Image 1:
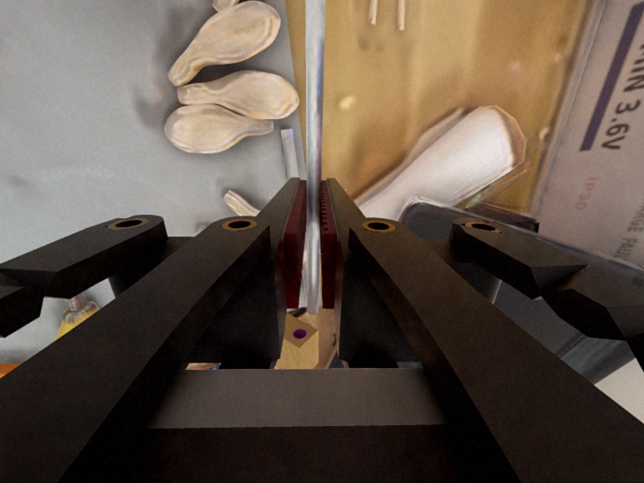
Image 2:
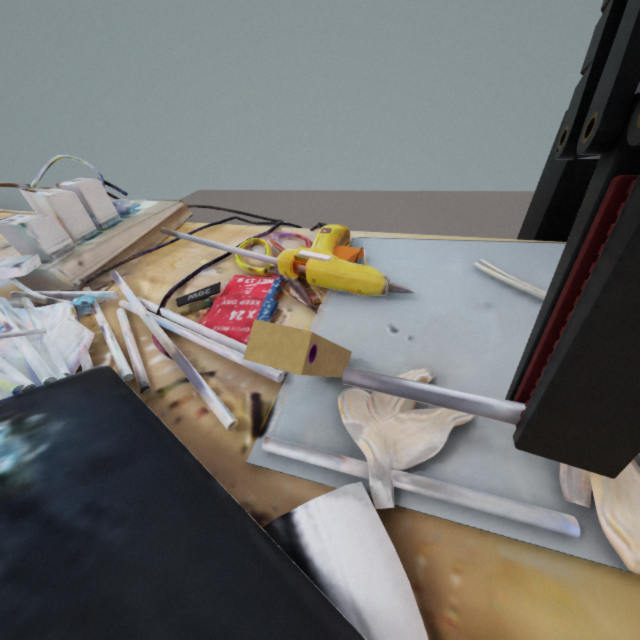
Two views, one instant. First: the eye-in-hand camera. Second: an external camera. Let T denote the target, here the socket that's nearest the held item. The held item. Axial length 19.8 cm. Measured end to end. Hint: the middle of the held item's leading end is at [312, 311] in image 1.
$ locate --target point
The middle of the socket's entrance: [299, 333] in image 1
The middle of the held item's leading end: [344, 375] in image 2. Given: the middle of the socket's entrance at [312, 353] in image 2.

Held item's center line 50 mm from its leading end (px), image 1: [313, 236]
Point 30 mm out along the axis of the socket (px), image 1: [298, 294]
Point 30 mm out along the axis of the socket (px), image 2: [380, 370]
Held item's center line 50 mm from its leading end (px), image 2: [491, 408]
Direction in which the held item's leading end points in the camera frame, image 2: [-0.91, -0.14, 0.38]
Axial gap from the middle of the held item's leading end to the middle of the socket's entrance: 17.6 mm
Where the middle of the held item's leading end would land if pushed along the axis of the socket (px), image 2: [304, 364]
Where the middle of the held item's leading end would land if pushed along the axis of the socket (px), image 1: [313, 333]
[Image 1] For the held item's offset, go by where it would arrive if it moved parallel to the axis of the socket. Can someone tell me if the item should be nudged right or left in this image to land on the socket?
It should be nudged left.
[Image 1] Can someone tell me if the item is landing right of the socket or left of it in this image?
It's landing right of it.
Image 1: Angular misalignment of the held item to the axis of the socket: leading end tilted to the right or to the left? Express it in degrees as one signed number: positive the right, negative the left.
-0.6
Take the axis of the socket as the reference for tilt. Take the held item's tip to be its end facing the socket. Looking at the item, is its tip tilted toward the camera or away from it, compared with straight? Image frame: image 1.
away
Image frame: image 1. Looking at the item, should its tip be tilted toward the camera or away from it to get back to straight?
toward
